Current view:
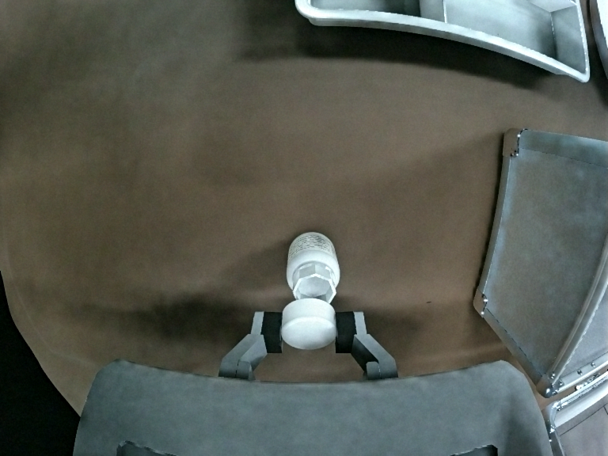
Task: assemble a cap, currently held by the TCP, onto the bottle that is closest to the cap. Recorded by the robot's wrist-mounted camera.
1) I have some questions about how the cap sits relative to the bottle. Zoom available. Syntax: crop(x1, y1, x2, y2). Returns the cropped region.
crop(250, 260, 370, 380)
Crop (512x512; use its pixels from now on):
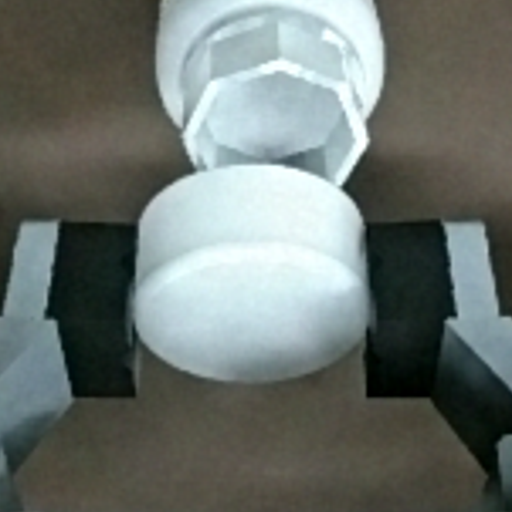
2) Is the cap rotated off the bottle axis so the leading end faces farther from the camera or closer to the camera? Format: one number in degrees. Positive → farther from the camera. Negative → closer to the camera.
-13
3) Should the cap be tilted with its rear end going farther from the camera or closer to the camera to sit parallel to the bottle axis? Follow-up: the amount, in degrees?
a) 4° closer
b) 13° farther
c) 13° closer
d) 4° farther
c
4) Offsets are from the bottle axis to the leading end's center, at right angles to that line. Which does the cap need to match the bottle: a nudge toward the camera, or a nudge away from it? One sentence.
It needs a nudge toward the camera.
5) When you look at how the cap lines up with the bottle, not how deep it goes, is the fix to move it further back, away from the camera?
No
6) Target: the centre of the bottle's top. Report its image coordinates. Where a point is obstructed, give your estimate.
[275, 139]
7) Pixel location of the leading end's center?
[251, 237]
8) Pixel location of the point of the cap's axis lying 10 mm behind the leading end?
[251, 297]
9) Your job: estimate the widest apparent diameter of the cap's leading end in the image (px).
225
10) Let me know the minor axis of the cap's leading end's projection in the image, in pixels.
139
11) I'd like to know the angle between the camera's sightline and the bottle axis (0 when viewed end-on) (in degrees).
33
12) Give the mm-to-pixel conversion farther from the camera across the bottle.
6.3
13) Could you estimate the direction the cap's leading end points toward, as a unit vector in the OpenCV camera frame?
[0.00, -0.54, 0.84]
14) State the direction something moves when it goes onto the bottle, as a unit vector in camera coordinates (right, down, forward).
[0.00, -0.34, 0.94]
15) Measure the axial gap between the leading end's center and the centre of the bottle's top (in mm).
5.9
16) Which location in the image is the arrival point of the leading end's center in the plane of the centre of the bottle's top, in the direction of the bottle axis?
[250, 210]
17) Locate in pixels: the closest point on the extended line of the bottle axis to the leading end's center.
[277, 165]
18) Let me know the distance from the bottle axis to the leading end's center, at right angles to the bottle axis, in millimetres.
12.0
